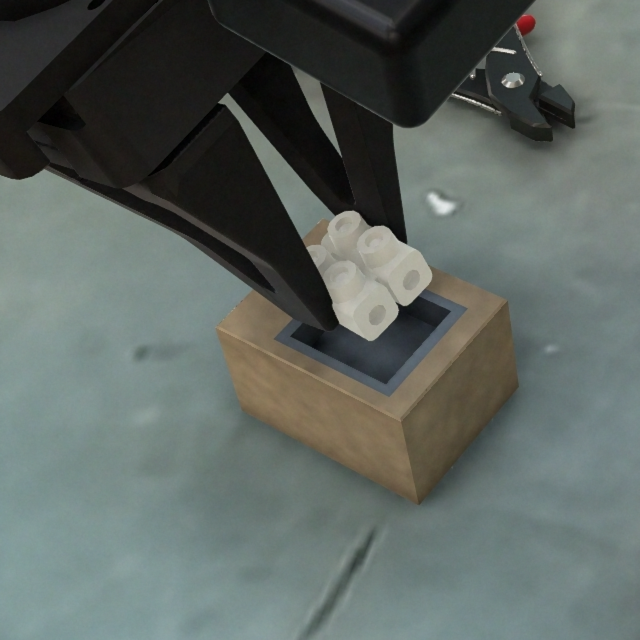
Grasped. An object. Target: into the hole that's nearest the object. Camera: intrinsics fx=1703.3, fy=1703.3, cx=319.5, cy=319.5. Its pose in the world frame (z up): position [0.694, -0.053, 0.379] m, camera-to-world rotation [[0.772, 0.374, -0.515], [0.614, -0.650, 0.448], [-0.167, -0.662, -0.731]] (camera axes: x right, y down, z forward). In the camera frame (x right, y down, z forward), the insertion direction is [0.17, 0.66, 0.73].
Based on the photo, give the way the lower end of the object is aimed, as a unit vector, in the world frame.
[0.22, 0.14, -0.97]
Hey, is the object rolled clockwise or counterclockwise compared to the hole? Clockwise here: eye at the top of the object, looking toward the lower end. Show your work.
Across its lower end, its midline runs from (336, 324) to (400, 260)
Matched to the hole, that would run from (342, 327) to (394, 258)
So it's rolled about 10° clockwise
So: Clockwise
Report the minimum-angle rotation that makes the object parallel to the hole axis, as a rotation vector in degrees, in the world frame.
[-8, 13, 0]
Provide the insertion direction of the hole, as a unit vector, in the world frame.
[0.00, 0.00, -1.00]
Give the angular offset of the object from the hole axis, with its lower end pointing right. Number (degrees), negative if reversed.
15
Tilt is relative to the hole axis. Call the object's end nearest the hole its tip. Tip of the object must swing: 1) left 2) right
1
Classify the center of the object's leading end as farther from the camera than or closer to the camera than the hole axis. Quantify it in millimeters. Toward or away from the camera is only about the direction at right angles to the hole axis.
1.2 mm farther
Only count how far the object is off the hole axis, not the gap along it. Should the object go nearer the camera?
Yes
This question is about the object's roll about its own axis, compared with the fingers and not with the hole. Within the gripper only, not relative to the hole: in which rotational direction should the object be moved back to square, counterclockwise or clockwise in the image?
Counterclockwise
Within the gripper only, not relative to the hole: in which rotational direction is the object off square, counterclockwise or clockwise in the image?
Clockwise
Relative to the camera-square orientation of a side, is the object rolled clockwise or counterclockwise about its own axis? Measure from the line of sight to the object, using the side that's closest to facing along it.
Counterclockwise
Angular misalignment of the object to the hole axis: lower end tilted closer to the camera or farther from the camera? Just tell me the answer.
Closer
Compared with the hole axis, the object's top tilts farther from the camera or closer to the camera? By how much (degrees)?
4° farther
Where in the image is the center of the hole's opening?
(370, 323)
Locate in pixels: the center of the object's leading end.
(368, 292)
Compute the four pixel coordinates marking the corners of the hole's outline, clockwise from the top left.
(355, 267), (451, 311), (385, 384), (289, 336)
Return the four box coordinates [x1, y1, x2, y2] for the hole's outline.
[289, 267, 451, 384]
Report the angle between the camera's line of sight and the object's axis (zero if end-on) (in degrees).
49
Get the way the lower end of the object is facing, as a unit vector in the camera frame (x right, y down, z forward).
[0.42, 0.63, 0.66]
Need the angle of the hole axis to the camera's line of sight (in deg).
43
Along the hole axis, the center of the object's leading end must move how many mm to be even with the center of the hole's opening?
8.8 mm
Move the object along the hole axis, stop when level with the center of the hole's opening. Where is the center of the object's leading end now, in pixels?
(374, 319)
